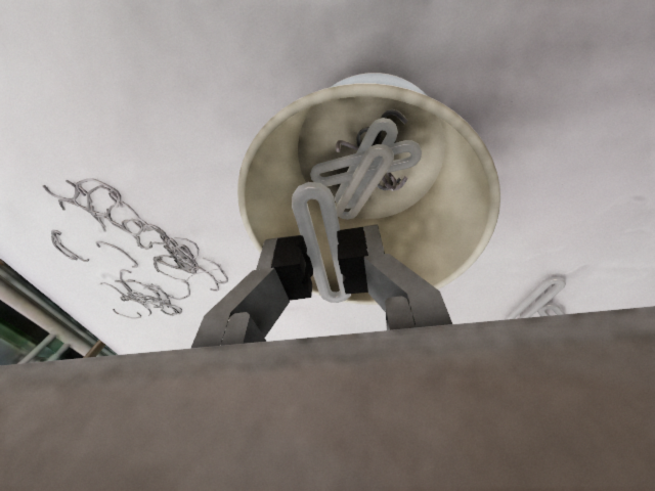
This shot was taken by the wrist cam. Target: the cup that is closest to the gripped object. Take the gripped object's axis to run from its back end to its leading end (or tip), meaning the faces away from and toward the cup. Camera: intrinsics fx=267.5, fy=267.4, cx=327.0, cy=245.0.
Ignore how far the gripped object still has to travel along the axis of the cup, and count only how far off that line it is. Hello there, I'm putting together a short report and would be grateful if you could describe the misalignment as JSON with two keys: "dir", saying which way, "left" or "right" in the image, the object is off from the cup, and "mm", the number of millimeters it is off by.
{"dir": "left", "mm": 10.3}

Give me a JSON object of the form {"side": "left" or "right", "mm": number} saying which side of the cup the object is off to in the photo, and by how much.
{"side": "left", "mm": 10.3}

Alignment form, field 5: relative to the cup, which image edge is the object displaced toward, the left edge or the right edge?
Left edge

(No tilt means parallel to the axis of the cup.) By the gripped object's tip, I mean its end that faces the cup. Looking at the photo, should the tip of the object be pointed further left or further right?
It should be pointed further right.

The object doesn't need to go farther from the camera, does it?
No, it doesn't.

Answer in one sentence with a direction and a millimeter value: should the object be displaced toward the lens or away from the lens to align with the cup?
It should be displaced 9.0 mm toward the lens.
